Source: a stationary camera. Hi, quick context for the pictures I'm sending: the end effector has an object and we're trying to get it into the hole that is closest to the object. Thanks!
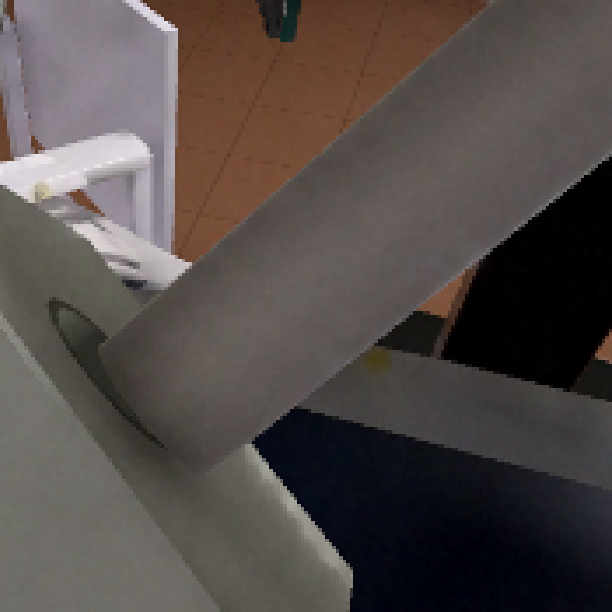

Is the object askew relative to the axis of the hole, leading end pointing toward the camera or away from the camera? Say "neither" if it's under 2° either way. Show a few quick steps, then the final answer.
Leading end at (154, 409)
30 mm back along its center line: (416, 190)
If it were straight, that would be at (418, 190)
The difference has a component of 0.9 px away from the camera
At about 2.67 px/mm, that's 0.9 / 2.67 = 0.3 mm
Its tail end leans asin(0.3 / 30) = 1° that way, so its leading end points toward the camera
Final answer: neither
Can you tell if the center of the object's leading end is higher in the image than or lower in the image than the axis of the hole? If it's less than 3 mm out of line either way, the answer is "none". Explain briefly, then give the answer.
Leading end at (154, 409), hole at (116, 373)
Gap along the axis ≈ 1.4 mm
Pushed straight in, it lands at (143, 418)
Its miss has a component of 51.3 px down in the image
Scale that way ≈ 10.22 px/mm
Offset = 51.3 / 10.22 = 5.0 mm
Final answer: lower
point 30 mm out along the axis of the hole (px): (360, 164)
